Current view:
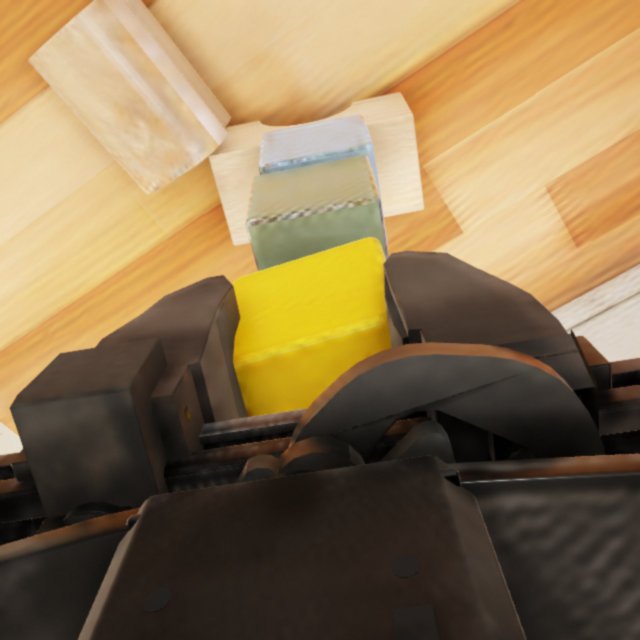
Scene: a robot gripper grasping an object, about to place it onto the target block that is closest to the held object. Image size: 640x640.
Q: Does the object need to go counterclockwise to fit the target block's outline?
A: No
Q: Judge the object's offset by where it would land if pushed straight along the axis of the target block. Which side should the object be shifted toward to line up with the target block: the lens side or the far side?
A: the far side
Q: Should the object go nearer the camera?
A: No
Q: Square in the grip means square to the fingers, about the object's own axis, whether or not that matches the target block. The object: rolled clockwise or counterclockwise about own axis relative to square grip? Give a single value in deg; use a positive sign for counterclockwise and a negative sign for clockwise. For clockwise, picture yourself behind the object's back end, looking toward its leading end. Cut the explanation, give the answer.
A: 9
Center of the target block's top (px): (324, 269)
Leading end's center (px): (326, 319)
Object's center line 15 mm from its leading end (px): (329, 363)
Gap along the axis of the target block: 25 mm
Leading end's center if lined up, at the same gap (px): (329, 327)
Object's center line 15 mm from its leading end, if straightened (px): (330, 364)
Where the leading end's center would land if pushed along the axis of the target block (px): (322, 262)
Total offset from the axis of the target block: 2 mm
